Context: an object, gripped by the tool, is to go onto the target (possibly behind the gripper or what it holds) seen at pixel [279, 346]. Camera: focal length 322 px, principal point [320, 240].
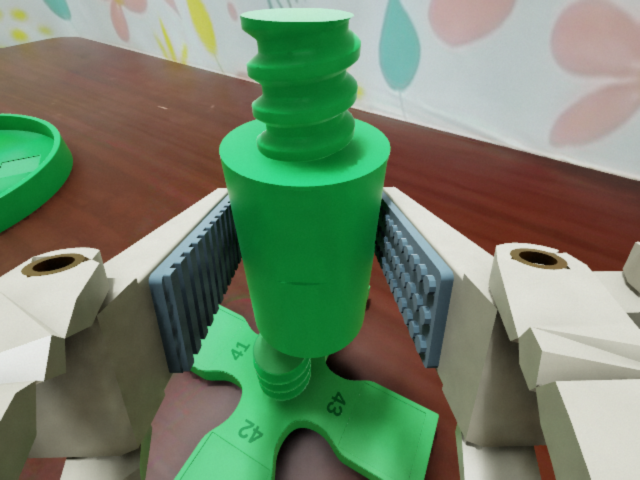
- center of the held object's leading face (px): [309, 307]
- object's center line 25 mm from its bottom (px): [308, 261]
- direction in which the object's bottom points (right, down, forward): [0.00, 0.76, 0.66]
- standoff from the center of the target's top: 14.1 mm
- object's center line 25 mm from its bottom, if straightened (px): [308, 264]
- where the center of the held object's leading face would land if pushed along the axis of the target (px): [310, 326]
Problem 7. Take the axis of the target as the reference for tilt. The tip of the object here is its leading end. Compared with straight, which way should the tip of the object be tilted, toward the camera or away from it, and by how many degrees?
Away from the camera, 4°
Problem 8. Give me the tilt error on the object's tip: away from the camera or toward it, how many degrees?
Toward the camera, 4°
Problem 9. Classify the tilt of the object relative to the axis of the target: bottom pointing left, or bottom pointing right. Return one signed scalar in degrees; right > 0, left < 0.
0
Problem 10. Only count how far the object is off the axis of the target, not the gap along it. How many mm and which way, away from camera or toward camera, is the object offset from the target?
7.4 mm away from the camera.
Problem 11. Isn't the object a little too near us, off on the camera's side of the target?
No
